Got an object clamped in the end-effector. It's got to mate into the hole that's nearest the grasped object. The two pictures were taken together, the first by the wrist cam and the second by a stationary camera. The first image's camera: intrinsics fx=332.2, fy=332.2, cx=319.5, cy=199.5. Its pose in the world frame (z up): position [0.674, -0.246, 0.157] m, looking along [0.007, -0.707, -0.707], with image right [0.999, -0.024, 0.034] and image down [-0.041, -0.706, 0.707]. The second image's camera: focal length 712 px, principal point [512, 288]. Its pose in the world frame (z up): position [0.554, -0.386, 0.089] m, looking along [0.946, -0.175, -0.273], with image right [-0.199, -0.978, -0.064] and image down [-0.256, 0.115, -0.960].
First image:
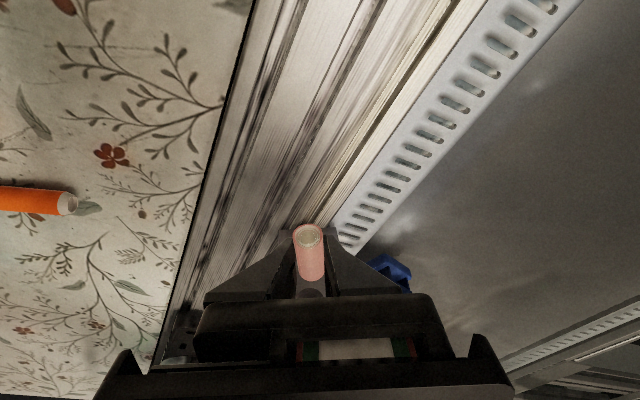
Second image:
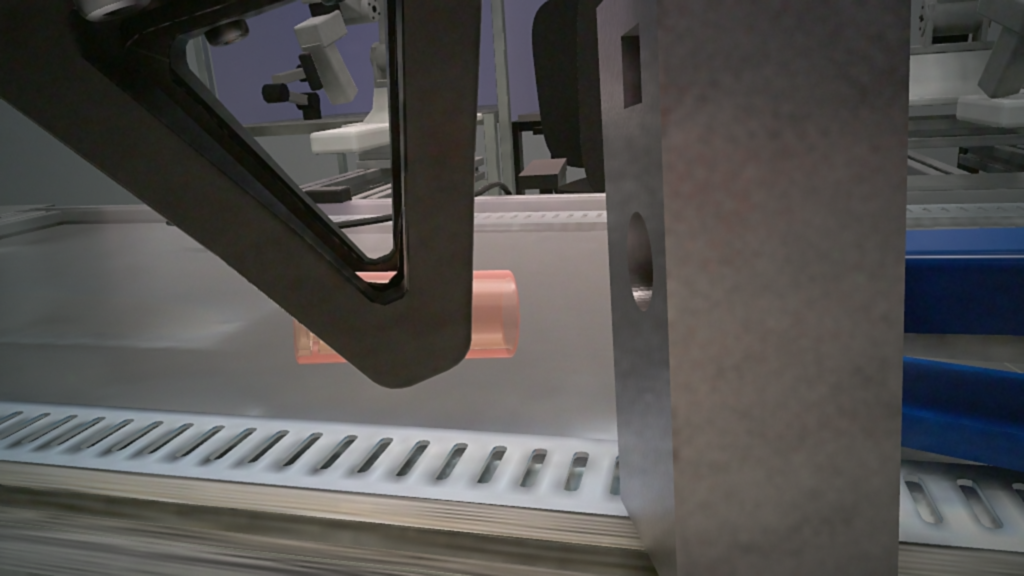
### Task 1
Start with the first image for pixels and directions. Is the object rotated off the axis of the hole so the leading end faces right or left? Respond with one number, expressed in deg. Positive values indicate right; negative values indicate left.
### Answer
6.7
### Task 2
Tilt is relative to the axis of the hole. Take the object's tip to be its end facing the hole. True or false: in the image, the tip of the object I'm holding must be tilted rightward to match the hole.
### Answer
False
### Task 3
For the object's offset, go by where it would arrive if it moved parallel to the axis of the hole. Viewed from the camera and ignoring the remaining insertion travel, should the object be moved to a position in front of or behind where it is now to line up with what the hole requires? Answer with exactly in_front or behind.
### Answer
in_front
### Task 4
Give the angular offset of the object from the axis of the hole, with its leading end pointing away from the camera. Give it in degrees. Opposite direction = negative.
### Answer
7.1
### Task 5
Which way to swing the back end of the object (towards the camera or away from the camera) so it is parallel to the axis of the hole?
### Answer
Away
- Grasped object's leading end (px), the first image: [311, 269]
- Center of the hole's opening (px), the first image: [310, 300]
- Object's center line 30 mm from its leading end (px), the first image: [308, 241]
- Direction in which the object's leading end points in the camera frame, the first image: [0.04, 0.63, 0.78]
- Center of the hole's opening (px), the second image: [639, 261]
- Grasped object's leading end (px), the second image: [509, 313]
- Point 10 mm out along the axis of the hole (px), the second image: [581, 266]
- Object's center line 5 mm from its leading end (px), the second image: [481, 314]
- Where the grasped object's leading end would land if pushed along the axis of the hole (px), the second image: [640, 302]
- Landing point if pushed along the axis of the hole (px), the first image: [309, 289]
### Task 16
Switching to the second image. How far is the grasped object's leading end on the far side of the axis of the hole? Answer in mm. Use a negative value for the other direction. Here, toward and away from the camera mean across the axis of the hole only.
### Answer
1.4
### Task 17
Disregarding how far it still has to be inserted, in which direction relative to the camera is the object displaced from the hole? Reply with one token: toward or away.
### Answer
away
